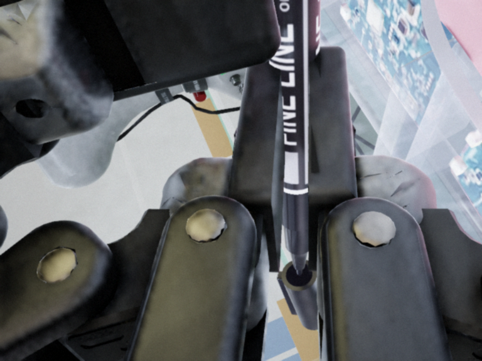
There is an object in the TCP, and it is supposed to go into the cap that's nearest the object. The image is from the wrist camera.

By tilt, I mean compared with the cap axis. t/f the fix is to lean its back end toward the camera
true
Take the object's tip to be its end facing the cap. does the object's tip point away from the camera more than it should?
no
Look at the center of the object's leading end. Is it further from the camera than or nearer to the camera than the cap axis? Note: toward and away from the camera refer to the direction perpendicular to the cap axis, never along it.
nearer
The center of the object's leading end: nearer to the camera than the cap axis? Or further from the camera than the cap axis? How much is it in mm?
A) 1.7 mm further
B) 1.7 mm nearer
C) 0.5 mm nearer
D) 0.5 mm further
B
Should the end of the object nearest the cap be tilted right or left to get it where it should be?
right
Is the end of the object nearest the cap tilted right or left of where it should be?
left
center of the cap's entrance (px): (299, 274)
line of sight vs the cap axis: 29.6°
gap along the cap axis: 2.8 mm
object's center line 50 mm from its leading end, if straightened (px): (262, 164)
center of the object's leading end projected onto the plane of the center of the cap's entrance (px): (300, 279)
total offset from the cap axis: 1.7 mm
